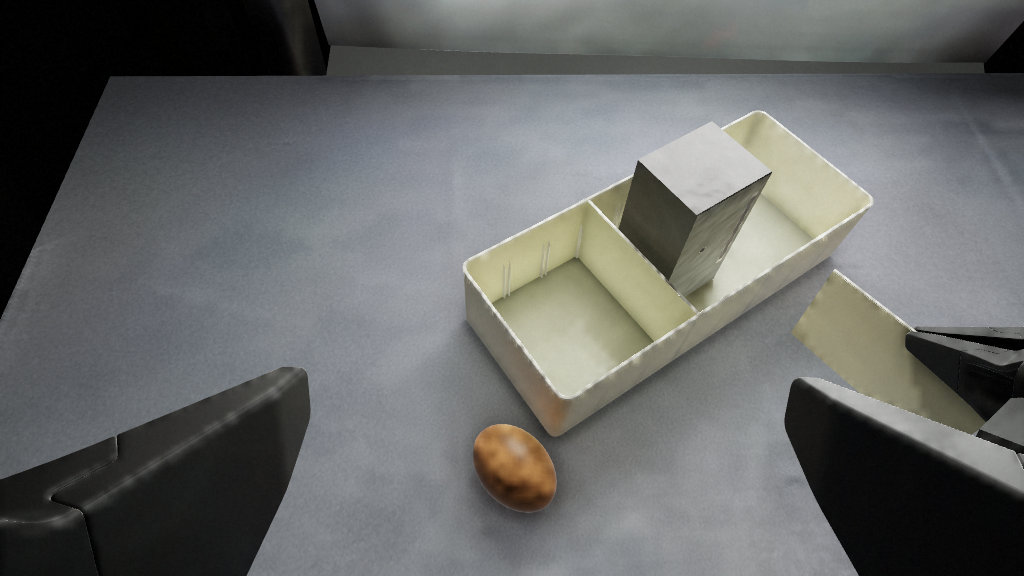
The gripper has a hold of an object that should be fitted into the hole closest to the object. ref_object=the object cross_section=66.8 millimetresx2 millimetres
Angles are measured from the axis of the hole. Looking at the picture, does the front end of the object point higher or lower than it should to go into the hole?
lower
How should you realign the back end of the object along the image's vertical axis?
Tilt it down
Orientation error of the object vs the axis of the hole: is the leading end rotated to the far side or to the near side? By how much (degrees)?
far side, 3°
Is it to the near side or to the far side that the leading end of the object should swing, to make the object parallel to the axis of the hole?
near side
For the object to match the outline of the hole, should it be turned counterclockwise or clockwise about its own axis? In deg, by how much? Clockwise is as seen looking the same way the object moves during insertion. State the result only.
counterclockwise, 5°
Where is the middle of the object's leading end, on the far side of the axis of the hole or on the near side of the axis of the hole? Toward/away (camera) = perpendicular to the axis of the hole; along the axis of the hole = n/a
far side
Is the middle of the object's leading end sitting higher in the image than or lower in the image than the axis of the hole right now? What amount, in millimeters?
lower, 1.5 mm
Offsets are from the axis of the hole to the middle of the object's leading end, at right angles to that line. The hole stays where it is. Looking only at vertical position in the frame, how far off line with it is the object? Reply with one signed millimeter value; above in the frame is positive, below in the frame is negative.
-1.5 mm
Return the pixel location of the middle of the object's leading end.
(811, 302)
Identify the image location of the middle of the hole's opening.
(735, 229)
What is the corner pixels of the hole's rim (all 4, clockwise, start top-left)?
(751, 198), (756, 194), (722, 257), (717, 260)
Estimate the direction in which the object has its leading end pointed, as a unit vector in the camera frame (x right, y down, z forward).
[-0.57, -0.65, 0.50]
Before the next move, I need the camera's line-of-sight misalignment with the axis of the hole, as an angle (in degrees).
74°
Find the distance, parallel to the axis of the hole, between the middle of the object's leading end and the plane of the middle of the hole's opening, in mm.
68.4 mm
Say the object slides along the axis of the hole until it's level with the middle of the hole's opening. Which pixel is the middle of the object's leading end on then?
(736, 233)
